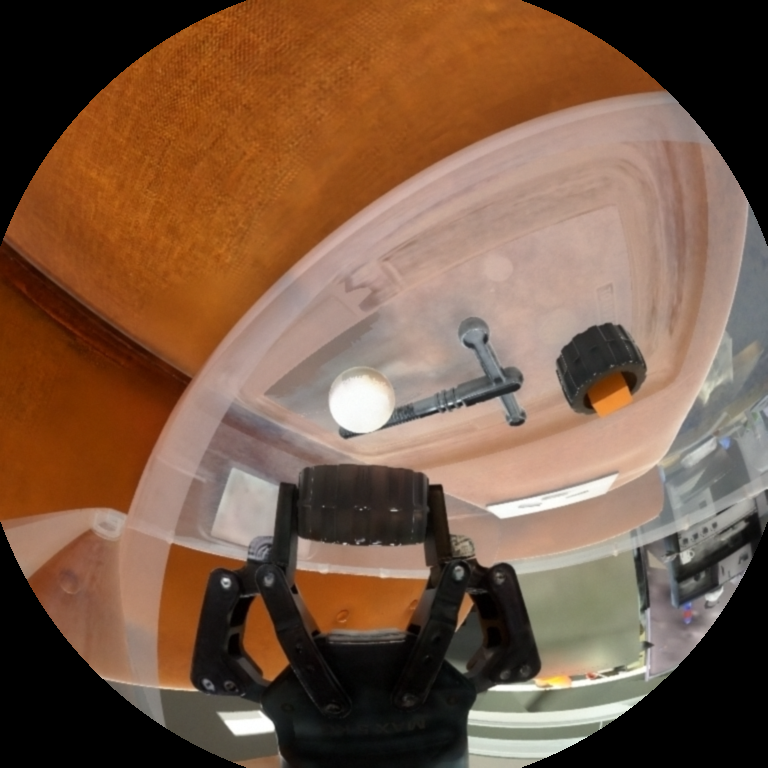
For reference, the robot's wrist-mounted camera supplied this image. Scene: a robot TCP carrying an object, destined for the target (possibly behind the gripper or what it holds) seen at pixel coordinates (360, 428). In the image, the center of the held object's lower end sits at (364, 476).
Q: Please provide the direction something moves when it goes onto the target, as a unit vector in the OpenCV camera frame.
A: [0.00, -0.79, 0.61]

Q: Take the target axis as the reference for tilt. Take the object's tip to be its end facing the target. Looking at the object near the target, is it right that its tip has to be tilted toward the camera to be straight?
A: No

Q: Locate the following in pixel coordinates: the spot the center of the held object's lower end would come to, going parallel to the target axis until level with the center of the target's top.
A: (365, 429)

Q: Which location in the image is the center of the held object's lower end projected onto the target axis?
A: (358, 476)

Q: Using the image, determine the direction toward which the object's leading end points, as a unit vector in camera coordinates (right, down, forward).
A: [0.02, -0.87, 0.49]

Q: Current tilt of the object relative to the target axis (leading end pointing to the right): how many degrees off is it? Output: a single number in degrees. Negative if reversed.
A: 1

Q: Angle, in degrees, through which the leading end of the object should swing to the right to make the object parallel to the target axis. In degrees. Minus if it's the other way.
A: -1

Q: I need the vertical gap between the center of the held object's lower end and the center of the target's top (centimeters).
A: 2.6 cm

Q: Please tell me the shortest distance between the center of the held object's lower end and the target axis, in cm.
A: 0.3 cm
